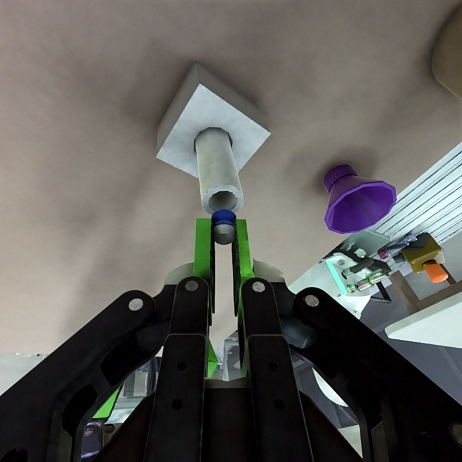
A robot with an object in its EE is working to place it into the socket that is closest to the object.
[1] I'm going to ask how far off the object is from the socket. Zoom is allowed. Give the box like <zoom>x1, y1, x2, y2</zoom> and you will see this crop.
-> <zoom>160, 160, 260, 260</zoom>
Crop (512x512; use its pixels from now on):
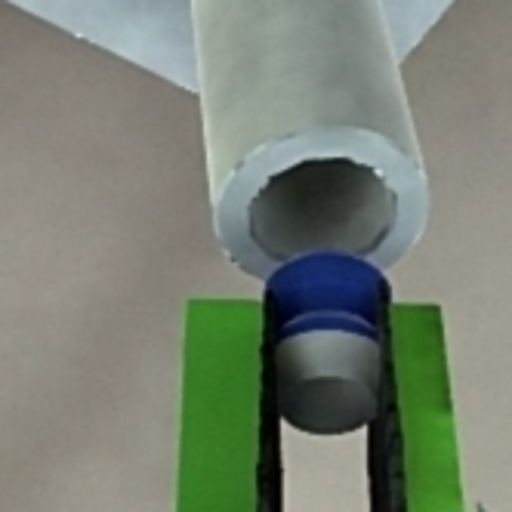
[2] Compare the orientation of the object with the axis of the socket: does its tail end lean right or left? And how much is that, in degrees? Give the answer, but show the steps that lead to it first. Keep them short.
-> Leading end at [327, 279]
10 mm back along its center line: [327, 357]
If it were straight, that would be at [340, 352]
The difference has a component of 13.1 px left
At about 10.33 px/mm, that's 13.1 / 10.33 = 1.3 mm
Its tail end leans asin(1.3 / 10) = 7° that way, so its leading end points right
Answer: Left, 7 degrees
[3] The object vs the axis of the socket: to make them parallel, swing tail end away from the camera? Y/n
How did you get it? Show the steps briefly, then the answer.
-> If it were straight, the object would be seen about 45° from end-on
It's seen about 48° from end-on
Its tail end leans 48 - 45 = 3° away from the camera, so its leading end points toward the camera
Answer: No
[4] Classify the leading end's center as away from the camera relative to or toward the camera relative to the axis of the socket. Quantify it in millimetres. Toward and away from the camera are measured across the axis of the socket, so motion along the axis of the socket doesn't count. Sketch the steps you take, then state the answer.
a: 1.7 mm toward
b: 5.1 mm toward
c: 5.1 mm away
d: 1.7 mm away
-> Leading end at [327, 279], socket at [323, 215]
Gap along the axis ≈ 4.0 mm
Pushed straight in, it lands at [322, 252]
Its miss has a component of 36.5 px away from the camera
Scale that way ≈ 7.15 px/mm
Offset = 36.5 / 7.15 = 5.1 mm
Answer: c
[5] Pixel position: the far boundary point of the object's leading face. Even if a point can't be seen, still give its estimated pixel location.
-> [334, 316]
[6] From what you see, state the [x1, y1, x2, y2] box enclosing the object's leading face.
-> [270, 240, 384, 316]
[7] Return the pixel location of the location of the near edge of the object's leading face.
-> [320, 240]
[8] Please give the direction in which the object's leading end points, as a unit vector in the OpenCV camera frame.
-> [-0.02, -0.79, 0.62]
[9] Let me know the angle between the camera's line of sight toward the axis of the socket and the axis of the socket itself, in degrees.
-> 43 degrees
